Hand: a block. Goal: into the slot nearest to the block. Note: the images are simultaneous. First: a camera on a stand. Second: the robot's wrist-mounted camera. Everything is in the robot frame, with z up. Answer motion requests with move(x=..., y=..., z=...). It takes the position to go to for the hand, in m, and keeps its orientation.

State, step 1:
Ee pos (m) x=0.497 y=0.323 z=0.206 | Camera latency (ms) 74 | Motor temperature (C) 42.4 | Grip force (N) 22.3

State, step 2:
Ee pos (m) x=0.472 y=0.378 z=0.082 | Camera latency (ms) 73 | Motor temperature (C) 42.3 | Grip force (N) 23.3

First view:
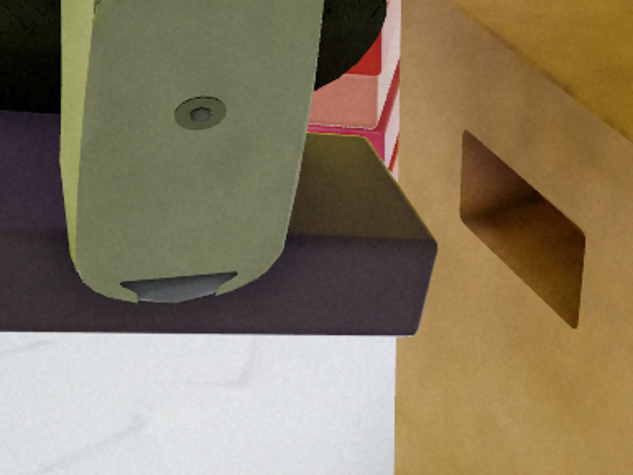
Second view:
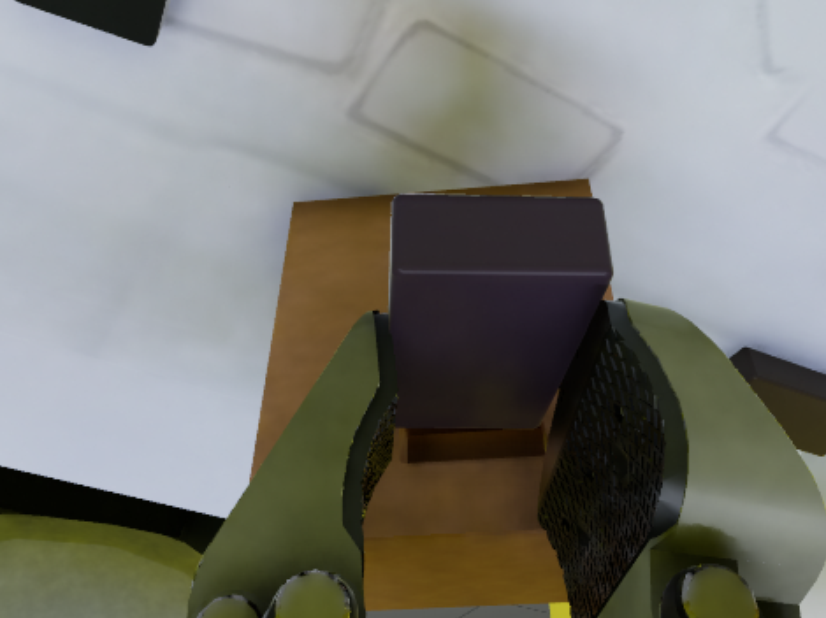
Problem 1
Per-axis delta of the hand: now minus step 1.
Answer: x=-0.025 y=0.055 z=-0.124
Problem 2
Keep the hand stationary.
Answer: move(x=0.472, y=0.378, z=0.082)
